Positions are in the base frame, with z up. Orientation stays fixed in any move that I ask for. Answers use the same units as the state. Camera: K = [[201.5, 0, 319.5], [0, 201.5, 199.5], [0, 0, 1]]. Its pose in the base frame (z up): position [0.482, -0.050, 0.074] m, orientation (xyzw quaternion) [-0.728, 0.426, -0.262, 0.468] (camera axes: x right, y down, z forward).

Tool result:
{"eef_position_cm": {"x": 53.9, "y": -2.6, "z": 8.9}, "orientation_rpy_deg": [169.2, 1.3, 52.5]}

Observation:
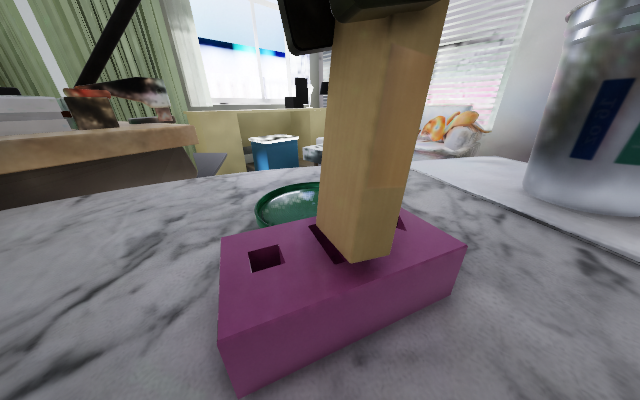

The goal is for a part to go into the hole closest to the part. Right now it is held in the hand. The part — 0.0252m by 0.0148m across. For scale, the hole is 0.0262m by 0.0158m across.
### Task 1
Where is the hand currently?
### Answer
{"x": 53.9, "y": -2.6, "z": 8.9}

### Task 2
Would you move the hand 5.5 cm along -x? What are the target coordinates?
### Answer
{"x": 48.4, "y": -2.6, "z": 8.9}

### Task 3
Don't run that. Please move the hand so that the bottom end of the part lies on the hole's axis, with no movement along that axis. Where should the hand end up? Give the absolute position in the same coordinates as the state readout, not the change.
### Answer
{"x": 54.5, "y": -1.9, "z": 8.9}
